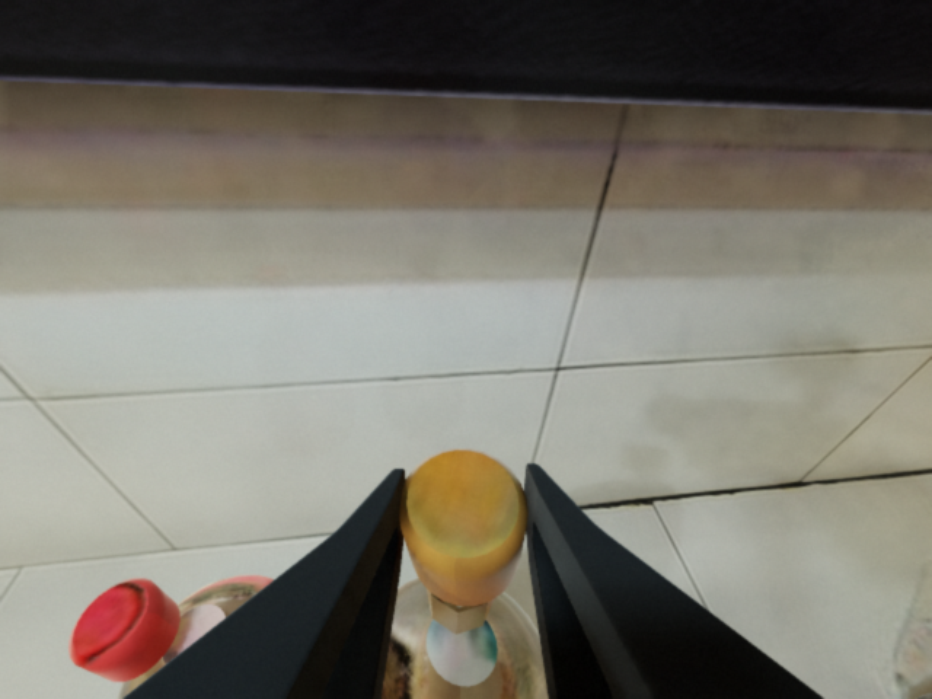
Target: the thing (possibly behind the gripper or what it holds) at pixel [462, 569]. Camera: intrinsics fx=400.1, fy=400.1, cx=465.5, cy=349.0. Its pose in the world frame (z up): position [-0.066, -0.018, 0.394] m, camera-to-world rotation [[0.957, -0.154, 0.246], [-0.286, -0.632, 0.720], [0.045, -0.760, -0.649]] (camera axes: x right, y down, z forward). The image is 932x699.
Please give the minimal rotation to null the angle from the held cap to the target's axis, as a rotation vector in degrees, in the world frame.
[-3, 1, 0]

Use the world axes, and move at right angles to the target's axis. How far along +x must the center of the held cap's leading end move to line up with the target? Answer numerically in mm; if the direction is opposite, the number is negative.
2.4

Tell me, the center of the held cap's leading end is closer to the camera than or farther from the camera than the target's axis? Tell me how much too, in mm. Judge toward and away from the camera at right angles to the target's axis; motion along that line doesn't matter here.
Closer, 6.3 mm

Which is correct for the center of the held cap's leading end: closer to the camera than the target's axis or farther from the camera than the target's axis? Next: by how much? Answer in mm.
Closer, 6.3 mm

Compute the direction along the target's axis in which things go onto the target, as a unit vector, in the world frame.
[0.00, 0.00, -1.00]

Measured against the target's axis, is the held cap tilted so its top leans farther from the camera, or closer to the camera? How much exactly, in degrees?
Closer, 3°

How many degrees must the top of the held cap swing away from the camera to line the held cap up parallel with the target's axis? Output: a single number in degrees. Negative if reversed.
3

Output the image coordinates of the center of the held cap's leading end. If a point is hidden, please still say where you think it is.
[465, 542]

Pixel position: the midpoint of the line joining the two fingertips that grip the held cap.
[464, 484]

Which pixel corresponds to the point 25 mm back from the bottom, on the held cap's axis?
[468, 505]

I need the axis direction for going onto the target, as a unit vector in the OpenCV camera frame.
[-0.04, 0.76, 0.65]

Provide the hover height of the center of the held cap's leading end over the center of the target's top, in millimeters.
36.6 mm

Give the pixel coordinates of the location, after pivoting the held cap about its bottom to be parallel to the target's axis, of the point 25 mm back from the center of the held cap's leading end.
[469, 500]

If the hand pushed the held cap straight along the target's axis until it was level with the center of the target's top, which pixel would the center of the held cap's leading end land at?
[461, 587]
